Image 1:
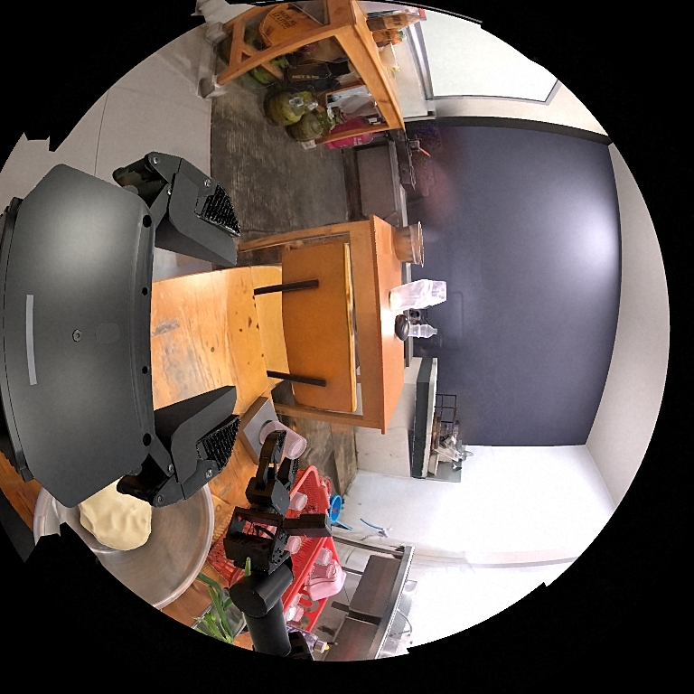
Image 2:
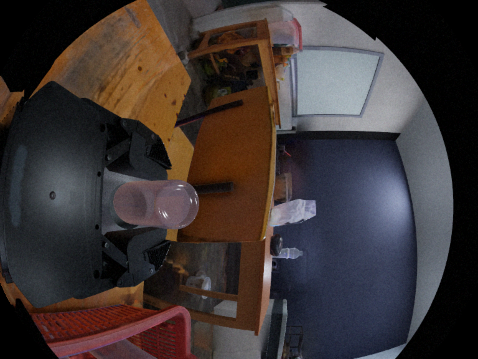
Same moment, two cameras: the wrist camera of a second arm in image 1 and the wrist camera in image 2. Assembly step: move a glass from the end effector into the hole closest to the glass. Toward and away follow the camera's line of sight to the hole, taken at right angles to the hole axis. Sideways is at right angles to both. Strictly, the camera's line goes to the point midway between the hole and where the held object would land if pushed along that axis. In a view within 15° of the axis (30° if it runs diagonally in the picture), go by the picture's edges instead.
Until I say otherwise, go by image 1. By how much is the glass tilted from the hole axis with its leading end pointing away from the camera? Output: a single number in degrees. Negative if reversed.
10
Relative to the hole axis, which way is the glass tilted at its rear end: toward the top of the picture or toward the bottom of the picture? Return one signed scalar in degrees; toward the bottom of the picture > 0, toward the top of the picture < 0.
14
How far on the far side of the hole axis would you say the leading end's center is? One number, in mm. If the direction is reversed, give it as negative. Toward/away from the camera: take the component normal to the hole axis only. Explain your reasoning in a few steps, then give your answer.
Image 1: leading end at [270, 432], hole at [267, 433]
Image 2: leading end at [136, 202], hole at [129, 207]
Let g be the gap along the axis, d the offset away from image 1's camera, and s the offset downward in image 1
s ≈ -3.5 mm
In image 1 it looks 7.3 mm out along the axis: 0.81 g + 0.58 d = 7.3
In image 2 it looks -6.3 mm across the axis (down is positive): 0.8 d + 0.59 s = -6.3
Solving: g = 12.8 mm, d = -5.3 mm
=> -5.3
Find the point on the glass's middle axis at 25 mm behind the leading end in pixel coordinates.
[277, 436]
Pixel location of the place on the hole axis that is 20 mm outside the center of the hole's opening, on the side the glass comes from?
[274, 434]
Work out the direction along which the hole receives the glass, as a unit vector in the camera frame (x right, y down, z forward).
[-0.94, -0.03, 0.35]
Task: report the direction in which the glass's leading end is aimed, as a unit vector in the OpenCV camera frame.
[-0.80, -0.19, 0.56]
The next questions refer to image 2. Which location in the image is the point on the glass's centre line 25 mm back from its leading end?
[144, 203]
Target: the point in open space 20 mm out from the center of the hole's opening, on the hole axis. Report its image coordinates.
[139, 208]
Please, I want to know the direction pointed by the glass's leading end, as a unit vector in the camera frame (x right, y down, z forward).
[-0.86, 0.07, 0.51]
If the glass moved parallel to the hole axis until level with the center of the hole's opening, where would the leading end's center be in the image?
[129, 202]
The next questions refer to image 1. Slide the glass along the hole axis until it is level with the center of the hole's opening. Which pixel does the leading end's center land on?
[266, 431]
